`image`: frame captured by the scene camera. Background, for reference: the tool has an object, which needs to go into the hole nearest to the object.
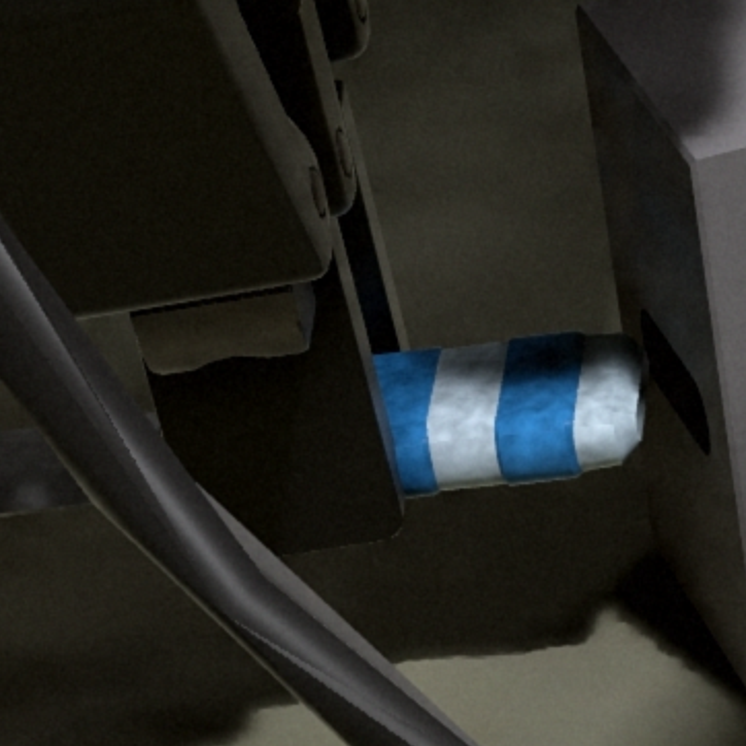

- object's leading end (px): (642, 394)
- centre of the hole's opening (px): (675, 381)
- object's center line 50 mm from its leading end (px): (179, 451)
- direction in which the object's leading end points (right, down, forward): [0.98, -0.12, -0.13]
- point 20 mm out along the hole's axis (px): (493, 429)
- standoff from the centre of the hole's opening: 4 mm
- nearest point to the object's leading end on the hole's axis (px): (641, 390)
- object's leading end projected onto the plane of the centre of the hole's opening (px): (676, 385)
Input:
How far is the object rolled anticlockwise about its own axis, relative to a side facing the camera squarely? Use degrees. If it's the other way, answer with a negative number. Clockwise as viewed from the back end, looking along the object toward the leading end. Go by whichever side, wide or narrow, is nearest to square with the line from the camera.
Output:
-29.2
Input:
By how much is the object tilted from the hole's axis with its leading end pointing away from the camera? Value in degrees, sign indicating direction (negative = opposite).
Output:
-19.8
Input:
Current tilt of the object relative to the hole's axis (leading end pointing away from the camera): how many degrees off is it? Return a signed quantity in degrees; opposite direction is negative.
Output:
-19.8
